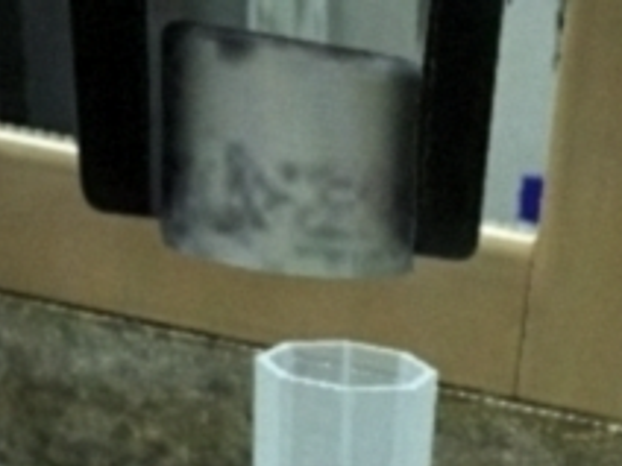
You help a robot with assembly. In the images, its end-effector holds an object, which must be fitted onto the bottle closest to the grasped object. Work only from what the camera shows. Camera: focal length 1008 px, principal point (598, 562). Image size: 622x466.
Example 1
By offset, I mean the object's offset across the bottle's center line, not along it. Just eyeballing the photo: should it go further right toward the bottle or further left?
It should go further right.
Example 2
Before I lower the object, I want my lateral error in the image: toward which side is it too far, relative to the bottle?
The left.
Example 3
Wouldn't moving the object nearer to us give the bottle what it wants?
No
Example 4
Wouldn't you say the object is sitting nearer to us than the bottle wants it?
Yes
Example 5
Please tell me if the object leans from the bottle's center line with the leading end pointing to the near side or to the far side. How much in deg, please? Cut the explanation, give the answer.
Near side, 1°
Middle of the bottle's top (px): (348, 363)
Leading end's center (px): (292, 250)
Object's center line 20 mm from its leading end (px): (297, 62)
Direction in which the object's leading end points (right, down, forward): [-0.16, 0.90, 0.41]
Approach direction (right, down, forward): [-0.16, 0.89, 0.43]
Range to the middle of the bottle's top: 13.9 cm
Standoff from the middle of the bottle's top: 15.0 mm
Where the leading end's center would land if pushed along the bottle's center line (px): (288, 374)
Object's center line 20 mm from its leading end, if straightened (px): (297, 62)
